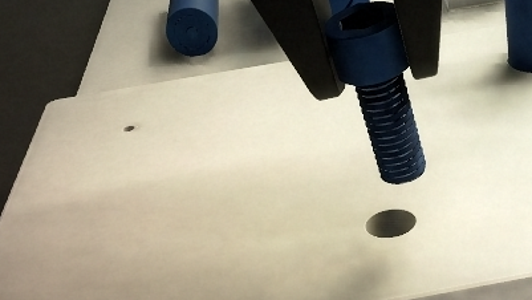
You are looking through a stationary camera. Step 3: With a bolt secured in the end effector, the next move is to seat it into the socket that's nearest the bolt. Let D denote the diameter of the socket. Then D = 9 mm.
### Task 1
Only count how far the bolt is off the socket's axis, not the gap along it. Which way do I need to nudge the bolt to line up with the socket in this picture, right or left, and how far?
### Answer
Left, 3.7 mm

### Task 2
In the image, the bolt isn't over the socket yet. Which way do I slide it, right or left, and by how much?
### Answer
Left, 3.7 mm

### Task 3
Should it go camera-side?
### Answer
No.

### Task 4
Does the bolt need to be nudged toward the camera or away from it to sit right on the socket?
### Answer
Away from it

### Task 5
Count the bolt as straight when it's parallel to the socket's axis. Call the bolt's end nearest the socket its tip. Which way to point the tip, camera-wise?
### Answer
Toward the camera.

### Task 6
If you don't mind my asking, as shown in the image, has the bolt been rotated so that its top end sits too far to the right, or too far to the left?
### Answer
Its top end sits 5.9° too far to the left.
